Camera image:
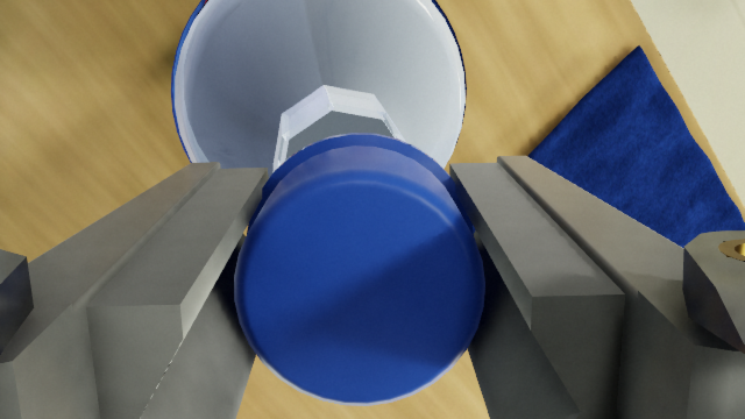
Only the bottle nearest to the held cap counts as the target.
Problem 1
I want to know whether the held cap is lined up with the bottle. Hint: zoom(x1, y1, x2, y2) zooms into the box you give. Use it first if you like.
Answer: zoom(240, 19, 640, 419)
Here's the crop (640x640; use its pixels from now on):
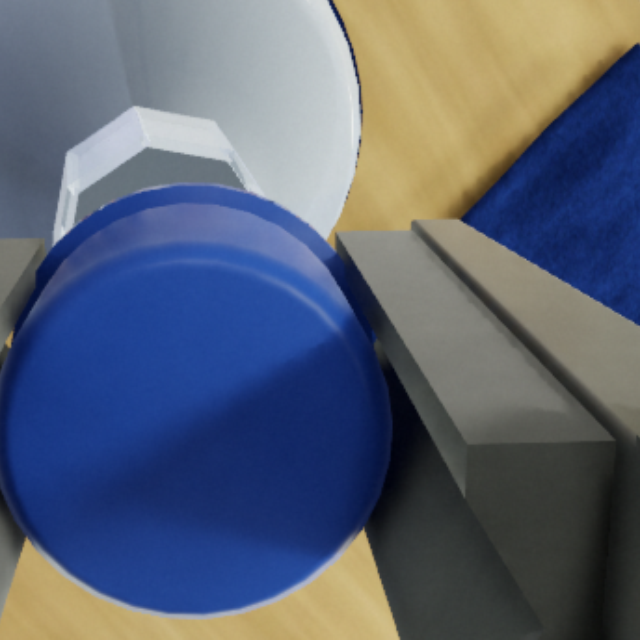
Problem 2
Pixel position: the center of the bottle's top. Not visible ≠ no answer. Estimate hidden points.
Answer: (167, 248)
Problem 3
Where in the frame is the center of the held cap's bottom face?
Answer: (192, 360)
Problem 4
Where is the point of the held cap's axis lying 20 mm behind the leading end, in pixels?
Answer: (192, 432)
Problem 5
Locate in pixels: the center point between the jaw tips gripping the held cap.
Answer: (192, 341)
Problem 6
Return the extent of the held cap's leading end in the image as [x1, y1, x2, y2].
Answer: [14, 183, 369, 525]
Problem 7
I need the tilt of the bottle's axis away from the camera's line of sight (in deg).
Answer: 17°
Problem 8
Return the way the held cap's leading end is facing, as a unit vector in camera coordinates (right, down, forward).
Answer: [-0.01, -0.24, 0.97]
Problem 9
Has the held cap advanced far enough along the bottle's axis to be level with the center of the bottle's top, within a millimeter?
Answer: No
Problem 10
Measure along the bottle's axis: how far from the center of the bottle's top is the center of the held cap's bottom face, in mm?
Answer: 29.9 mm
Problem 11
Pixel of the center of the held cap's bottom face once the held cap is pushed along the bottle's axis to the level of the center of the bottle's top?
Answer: (166, 266)
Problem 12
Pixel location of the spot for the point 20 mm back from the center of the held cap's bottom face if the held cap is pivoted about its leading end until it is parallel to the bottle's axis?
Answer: (220, 455)
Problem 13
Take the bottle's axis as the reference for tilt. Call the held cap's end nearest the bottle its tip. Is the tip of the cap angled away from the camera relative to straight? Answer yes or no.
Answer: yes
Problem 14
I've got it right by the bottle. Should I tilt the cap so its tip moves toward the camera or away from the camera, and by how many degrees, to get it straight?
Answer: Tip toward the camera, 7°
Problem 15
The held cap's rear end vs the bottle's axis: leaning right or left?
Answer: Left
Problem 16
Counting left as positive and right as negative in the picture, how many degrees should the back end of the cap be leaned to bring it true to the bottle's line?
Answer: -5°
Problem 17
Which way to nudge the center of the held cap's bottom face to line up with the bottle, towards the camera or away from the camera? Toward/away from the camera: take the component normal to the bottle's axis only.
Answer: Towards
